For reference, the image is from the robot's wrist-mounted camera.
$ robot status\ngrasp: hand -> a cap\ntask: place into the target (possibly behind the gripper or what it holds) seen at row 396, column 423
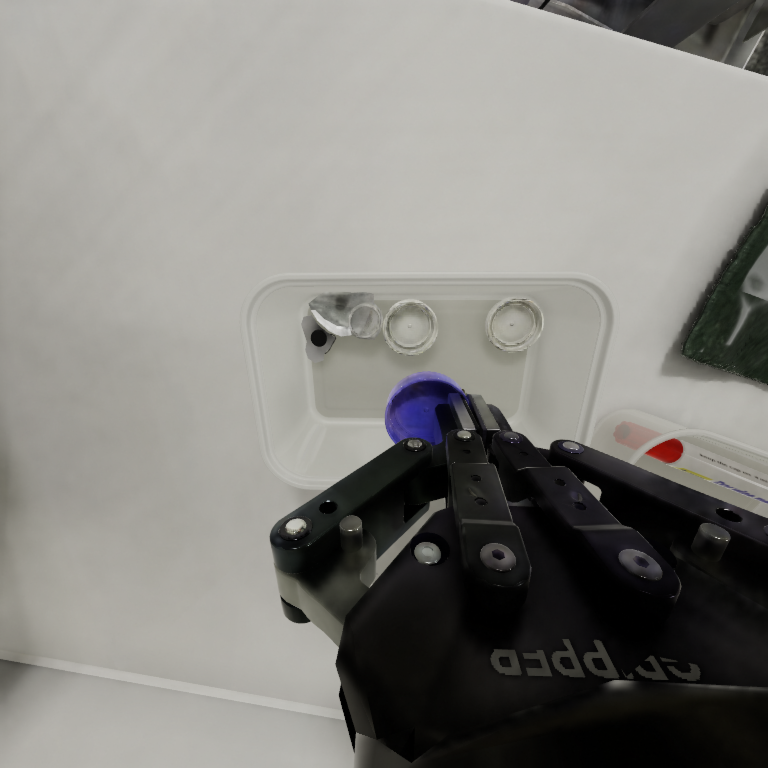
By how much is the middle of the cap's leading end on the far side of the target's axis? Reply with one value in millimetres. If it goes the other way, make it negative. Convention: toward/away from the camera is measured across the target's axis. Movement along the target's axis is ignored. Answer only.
5.3

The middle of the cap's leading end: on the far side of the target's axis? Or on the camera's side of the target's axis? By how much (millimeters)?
far side, 5.3 mm

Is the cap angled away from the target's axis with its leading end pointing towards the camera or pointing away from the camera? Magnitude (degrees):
0 deg

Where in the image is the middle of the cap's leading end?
[426, 408]

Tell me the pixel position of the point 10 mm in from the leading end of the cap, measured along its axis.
[427, 418]

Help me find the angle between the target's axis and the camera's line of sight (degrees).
24 deg

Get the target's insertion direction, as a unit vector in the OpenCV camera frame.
[0.04, -0.37, 0.93]

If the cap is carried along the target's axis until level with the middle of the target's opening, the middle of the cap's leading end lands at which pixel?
[425, 405]

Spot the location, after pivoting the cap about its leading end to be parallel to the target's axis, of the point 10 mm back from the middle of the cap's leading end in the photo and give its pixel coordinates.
[427, 418]
